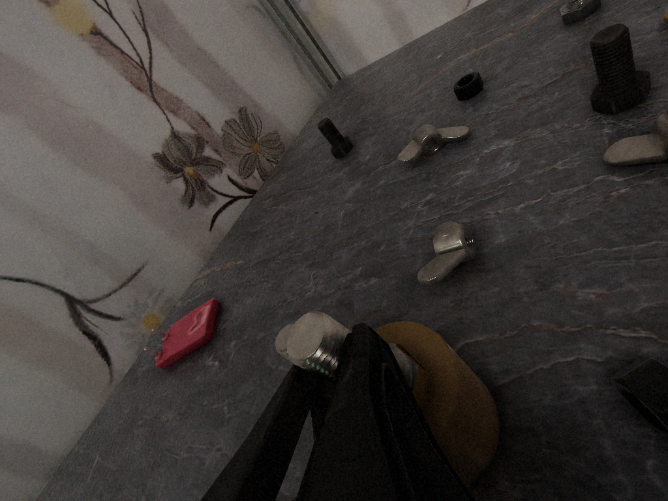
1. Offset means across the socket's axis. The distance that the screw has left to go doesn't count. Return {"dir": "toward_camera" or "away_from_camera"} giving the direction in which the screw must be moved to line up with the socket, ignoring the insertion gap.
{"dir": "away_from_camera"}

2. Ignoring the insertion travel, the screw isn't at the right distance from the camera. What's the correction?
Move it farther from the camera.

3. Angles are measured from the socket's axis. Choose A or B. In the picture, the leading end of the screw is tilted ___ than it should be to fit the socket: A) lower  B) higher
B

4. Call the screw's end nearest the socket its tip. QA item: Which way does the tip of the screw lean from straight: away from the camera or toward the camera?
The tip leans 4° away from the camera.

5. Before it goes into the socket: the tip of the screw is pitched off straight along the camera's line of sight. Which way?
Away from the lens

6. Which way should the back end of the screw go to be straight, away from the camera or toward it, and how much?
Away from the camera, 4 degrees.
